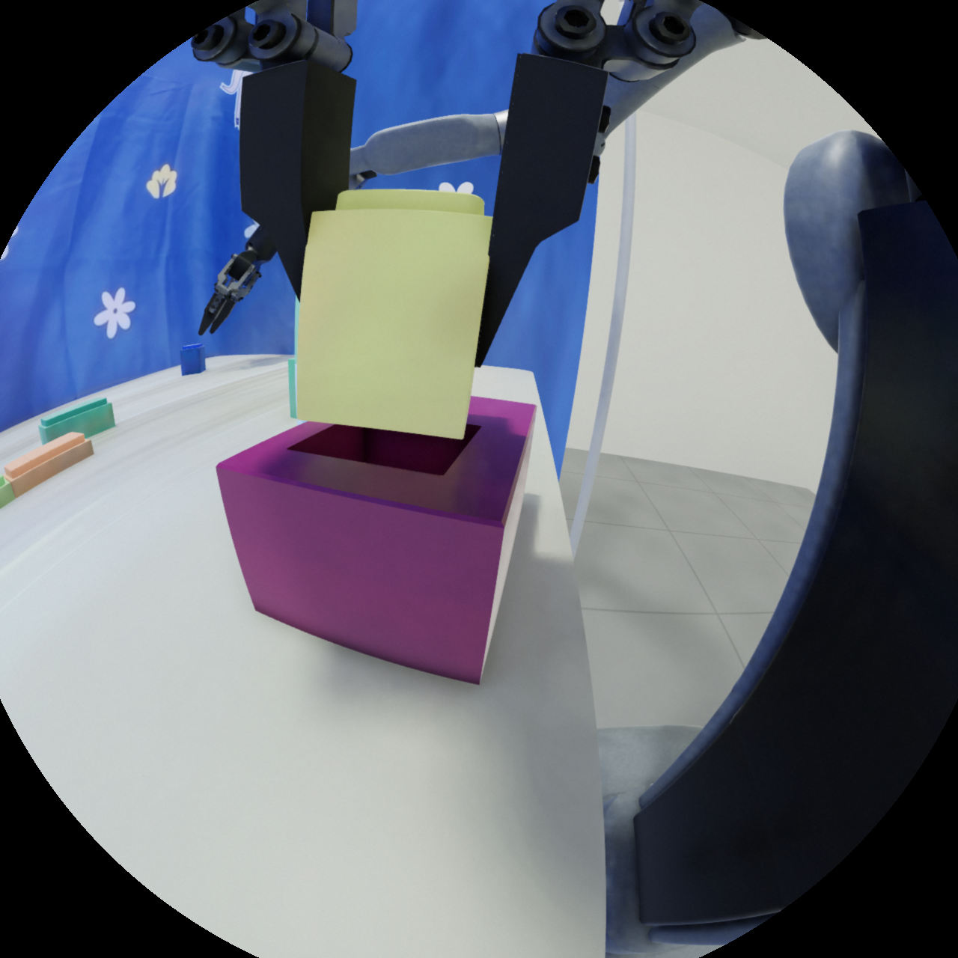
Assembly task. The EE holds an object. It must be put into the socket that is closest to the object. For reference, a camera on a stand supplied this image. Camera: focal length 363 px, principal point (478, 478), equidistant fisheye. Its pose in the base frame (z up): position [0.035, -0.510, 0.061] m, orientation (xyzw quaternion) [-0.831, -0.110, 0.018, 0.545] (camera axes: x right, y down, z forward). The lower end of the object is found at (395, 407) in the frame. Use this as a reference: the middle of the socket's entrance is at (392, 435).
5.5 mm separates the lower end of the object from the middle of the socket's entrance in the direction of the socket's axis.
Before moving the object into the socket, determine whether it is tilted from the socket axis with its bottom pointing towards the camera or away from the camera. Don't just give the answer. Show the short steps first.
If it were straight, the object would be seen about 77° from end-on
It's seen about 75° from end-on
Its tail end leans 77 - 75 = 2° towards the camera, so its bottom points away from the camera
So: Away
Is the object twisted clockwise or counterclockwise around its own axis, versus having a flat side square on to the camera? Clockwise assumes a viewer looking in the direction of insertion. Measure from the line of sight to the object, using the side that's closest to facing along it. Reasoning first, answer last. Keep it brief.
Across its bottom, its midline runs from (328, 400) to (467, 416)
Square to the camera, that would run from (324, 404) to (466, 412)
So it's rolled about 12° clockwise
So: Clockwise
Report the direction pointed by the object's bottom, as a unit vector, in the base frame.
[-0.05, 0.01, -1.00]
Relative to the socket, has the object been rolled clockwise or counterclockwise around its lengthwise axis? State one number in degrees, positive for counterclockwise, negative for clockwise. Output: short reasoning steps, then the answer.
Across its bottom, its midline runs from (328, 400) to (467, 416)
Matched to the socket, that would run from (334, 397) to (465, 420)
So it's rolled about 11° counterclockwise
So: 11
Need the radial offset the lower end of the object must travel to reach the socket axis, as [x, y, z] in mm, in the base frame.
[0.6, -2.4, 0.0]
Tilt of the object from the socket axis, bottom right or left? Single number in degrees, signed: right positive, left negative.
-3
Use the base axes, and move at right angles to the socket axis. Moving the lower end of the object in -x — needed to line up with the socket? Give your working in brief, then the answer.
Move right ≈ -0.4 mm, along [0.91, 0.41, 0.00]
Move away from the camera ≈ -2.5 mm, along [-0.41, 0.91, 0.00]
x: -0.4 × 0.91 + -2.5 × -0.41 = 0.7 mm
So: No
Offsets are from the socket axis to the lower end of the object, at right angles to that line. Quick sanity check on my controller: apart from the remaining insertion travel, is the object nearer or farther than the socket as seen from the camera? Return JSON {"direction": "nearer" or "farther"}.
{"direction": "farther"}
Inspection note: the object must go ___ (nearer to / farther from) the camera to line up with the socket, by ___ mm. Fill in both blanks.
Nearer to, 2.5 mm
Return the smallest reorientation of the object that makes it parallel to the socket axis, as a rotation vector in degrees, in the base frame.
[0, -3, 0]
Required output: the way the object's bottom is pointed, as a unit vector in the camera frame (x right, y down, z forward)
[-0.14, 0.90, 0.42]
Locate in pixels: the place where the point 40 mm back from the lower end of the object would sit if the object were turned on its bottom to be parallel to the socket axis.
(407, 223)
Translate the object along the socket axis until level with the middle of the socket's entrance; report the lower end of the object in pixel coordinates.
(394, 431)
